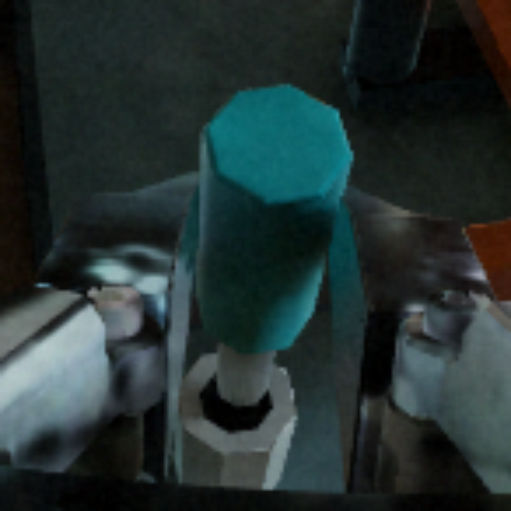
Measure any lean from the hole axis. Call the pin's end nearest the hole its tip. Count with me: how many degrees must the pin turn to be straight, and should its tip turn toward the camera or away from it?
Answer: 5 degrees, toward the camera.
